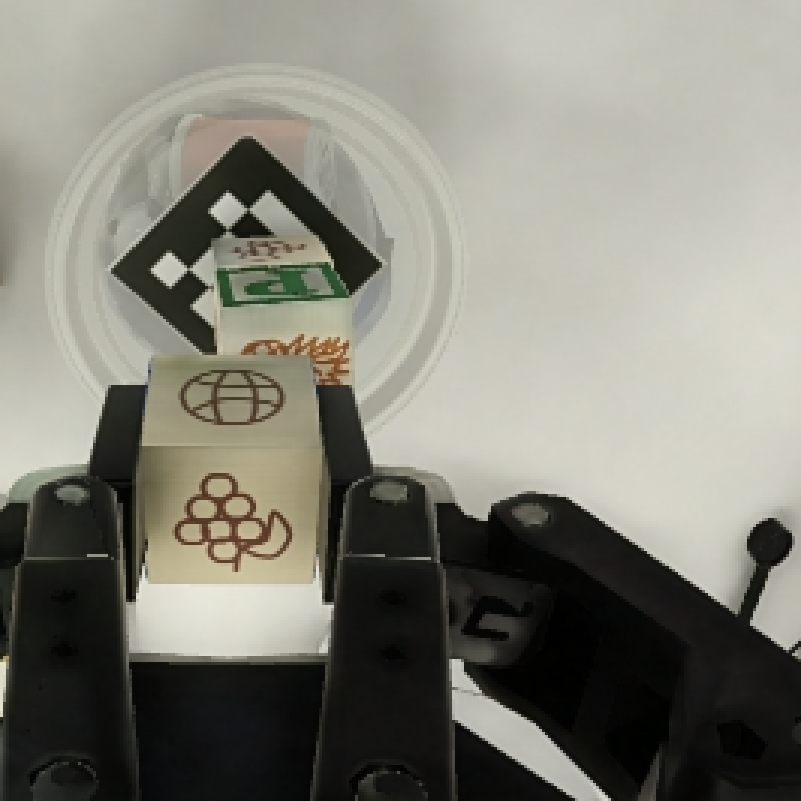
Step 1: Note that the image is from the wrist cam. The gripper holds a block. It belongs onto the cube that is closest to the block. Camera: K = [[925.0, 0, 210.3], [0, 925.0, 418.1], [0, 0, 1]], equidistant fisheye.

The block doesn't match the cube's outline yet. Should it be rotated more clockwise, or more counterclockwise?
It should be rotated more counterclockwise.
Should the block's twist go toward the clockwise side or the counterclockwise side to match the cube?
counterclockwise
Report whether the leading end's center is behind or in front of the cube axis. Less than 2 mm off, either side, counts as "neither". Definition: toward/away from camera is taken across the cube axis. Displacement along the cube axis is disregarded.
in front
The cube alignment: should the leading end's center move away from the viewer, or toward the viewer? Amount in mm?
away, 5 mm
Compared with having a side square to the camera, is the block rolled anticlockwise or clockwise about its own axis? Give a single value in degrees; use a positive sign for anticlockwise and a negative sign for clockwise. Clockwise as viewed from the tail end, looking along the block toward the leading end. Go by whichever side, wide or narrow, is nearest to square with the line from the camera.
-1
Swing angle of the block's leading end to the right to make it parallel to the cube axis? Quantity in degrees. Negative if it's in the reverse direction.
-5
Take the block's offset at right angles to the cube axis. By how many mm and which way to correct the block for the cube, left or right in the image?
15 mm right
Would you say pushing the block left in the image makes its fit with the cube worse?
Yes
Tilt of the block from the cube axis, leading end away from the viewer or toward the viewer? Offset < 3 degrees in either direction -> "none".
toward
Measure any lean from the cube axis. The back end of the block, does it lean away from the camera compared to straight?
Yes
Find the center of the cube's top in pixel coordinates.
[289, 364]
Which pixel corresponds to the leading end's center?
[230, 421]
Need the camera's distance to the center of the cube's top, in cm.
20.6 cm
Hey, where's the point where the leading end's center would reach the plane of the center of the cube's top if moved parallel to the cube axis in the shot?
[220, 359]
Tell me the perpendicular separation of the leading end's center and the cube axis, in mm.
15 mm
